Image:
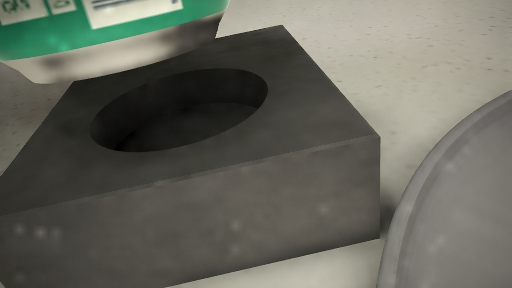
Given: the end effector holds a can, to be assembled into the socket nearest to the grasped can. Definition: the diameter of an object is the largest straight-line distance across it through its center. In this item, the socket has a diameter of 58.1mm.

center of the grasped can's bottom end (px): (129, 56)
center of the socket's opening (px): (180, 102)
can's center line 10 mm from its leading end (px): (115, 16)
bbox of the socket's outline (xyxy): [89, 68, 267, 151]
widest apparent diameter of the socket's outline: 183 px
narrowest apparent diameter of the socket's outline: 71 px
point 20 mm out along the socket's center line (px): (162, 42)
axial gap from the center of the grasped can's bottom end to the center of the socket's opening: 22.5 mm
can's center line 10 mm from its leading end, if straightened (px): (115, 16)
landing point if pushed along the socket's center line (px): (155, 131)
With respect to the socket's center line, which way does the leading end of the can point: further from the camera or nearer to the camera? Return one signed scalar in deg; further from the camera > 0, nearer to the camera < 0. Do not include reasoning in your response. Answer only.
-7
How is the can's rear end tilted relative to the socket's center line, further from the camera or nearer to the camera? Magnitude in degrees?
further, 7 degrees
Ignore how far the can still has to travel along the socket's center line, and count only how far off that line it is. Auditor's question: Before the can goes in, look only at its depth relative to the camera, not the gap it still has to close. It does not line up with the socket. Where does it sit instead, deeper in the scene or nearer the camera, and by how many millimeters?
Nearer the camera, 15.3 mm
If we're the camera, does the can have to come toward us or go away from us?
away from us
